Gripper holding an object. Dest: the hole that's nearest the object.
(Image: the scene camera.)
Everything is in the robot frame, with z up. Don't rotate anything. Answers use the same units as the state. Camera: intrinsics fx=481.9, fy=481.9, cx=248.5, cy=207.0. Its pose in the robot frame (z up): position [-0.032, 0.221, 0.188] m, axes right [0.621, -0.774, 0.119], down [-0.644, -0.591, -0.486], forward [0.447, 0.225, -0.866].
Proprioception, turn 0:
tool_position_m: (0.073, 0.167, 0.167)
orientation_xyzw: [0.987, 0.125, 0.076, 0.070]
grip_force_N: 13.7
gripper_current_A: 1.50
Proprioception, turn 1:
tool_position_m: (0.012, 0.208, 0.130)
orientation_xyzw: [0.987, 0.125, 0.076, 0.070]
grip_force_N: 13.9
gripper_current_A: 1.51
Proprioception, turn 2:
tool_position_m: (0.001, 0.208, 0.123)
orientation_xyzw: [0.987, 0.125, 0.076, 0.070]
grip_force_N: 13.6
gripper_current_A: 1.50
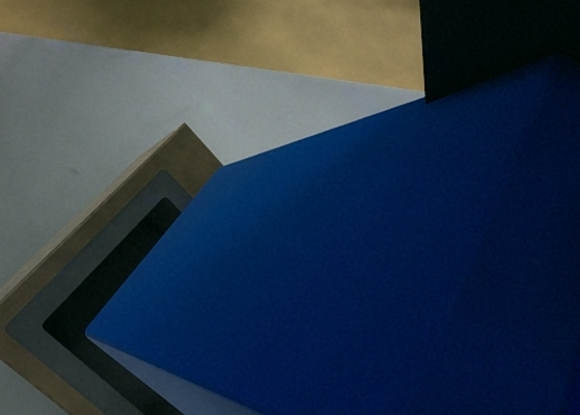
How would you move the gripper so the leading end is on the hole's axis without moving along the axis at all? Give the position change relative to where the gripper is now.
(-0.003, 0.000, 0.000)
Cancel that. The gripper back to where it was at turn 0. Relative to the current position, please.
(0.072, -0.041, 0.044)
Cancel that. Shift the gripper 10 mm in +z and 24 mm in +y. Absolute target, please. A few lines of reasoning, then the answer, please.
Now at (0.001, 0.208, 0.123)
Move by (0.000, 0.024, 0.010)
x: 0.001 + 0.000 = 0.001
y: 0.208 + 0.024 = 0.232
z: 0.123 + 0.010 = 0.133
So: (0.001, 0.232, 0.133)
